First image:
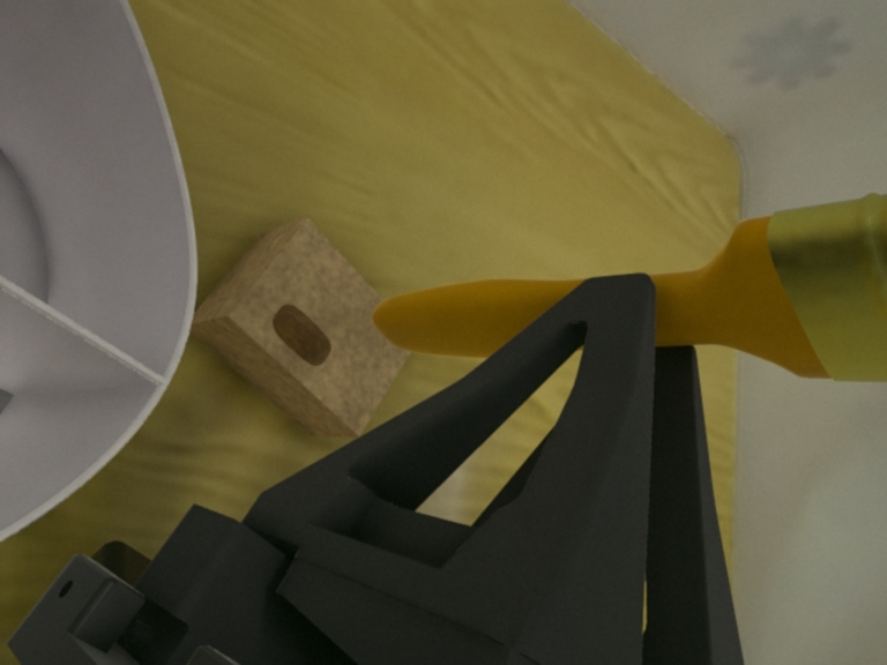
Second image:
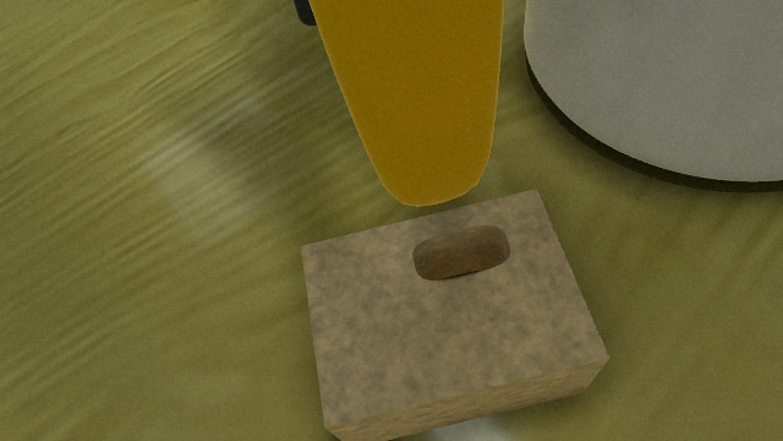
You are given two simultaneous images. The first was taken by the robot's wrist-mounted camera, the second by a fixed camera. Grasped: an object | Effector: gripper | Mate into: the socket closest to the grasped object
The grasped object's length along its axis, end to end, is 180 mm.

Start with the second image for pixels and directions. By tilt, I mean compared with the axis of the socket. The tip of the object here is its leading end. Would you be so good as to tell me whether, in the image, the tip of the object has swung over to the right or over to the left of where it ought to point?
It has swung 2° over to the right.
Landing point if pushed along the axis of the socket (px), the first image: (320, 335)
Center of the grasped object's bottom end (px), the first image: (383, 326)
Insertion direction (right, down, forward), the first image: [-0.67, 0.08, 0.73]
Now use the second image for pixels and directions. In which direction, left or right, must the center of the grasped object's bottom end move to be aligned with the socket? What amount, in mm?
Right, 4.0 mm
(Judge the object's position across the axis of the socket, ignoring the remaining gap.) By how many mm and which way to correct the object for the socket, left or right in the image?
4.0 mm right
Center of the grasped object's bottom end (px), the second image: (437, 194)
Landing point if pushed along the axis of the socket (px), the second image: (444, 273)
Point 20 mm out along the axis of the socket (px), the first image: (339, 330)
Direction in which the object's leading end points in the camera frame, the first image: [-0.67, 0.03, 0.74]
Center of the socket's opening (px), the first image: (302, 335)
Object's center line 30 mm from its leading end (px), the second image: (417, 60)
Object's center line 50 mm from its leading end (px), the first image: (513, 319)
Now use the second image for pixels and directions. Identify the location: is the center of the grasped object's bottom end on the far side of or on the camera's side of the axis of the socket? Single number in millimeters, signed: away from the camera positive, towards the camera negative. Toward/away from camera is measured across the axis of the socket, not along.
-5.1
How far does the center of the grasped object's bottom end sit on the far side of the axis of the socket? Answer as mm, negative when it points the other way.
-5.1
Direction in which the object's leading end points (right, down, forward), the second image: [0.16, 0.54, 0.83]
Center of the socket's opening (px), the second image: (461, 252)
